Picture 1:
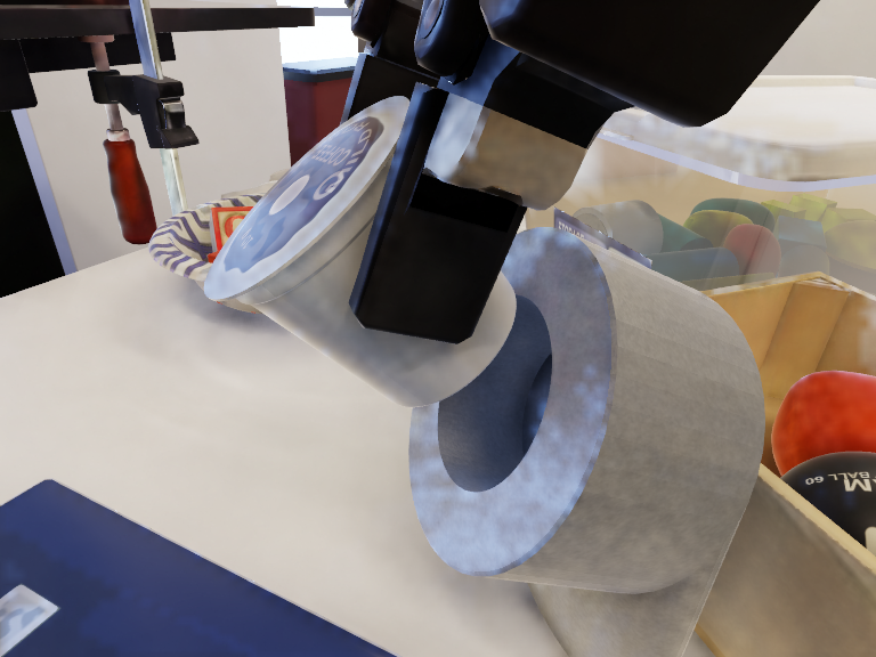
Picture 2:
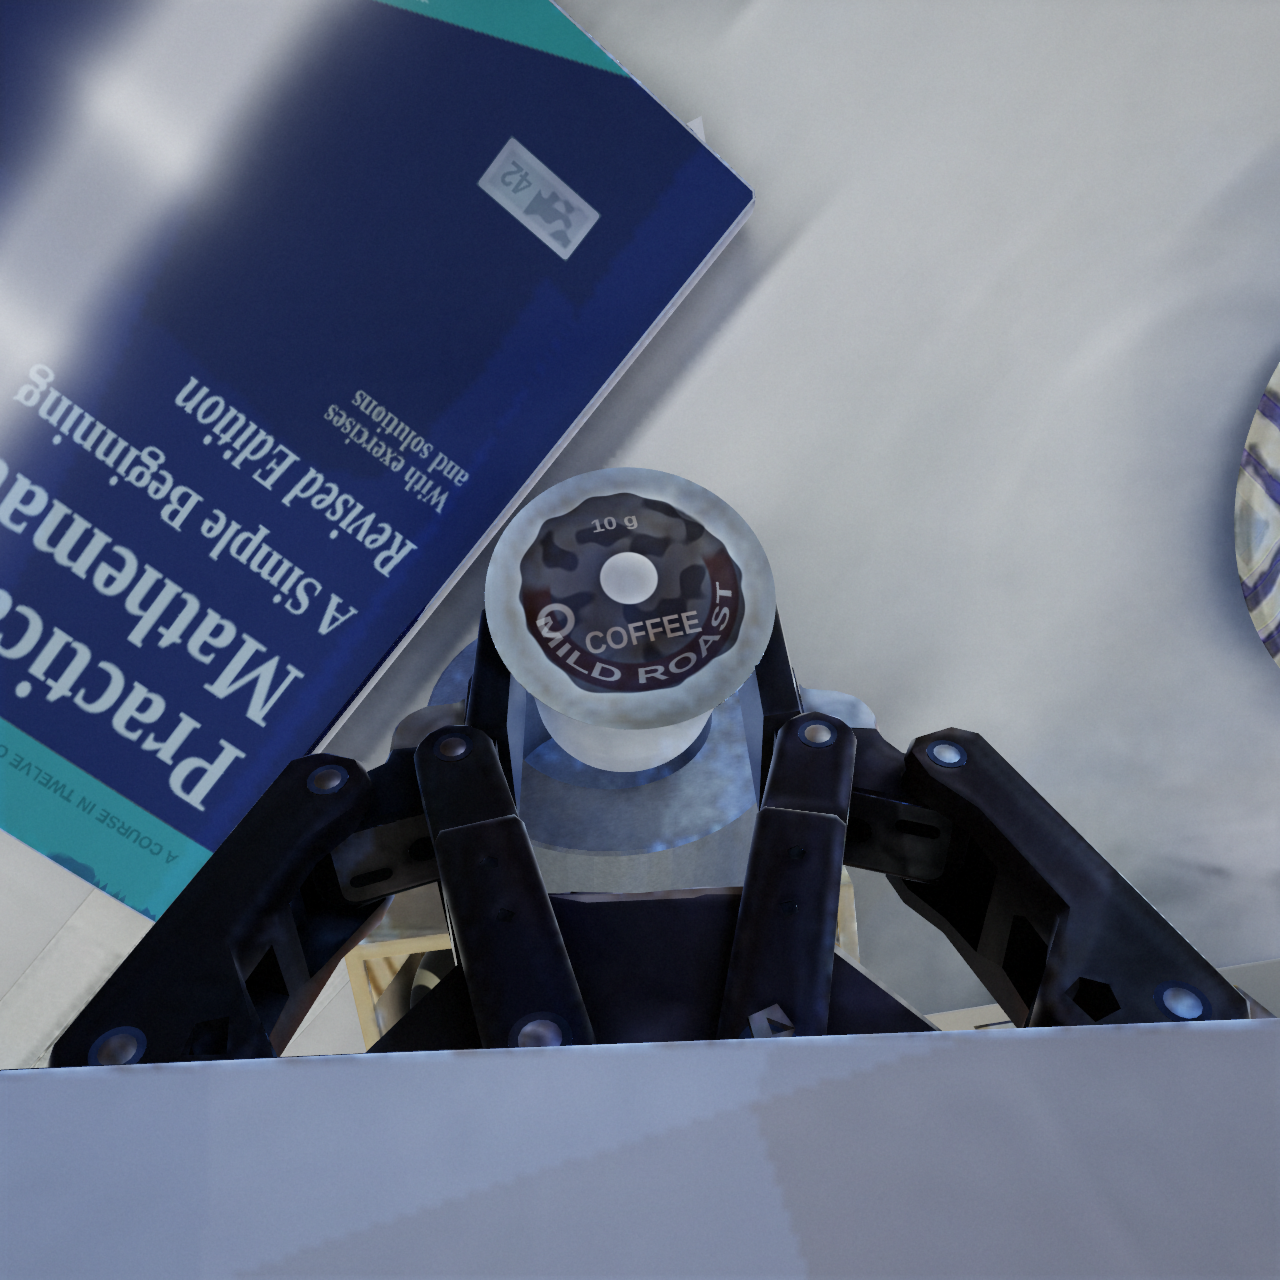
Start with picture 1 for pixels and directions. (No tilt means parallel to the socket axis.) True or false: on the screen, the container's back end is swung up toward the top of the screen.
True
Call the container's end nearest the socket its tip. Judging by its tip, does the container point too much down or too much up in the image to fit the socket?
down
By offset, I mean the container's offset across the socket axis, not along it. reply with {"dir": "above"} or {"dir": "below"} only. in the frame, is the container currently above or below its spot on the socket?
{"dir": "above"}
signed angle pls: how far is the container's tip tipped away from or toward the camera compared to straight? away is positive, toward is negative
+11.5°
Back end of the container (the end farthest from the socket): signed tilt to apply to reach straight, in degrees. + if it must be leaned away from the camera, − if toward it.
11.5°
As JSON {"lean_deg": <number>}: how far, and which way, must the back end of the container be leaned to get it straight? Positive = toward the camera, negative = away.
{"lean_deg": -11.5}
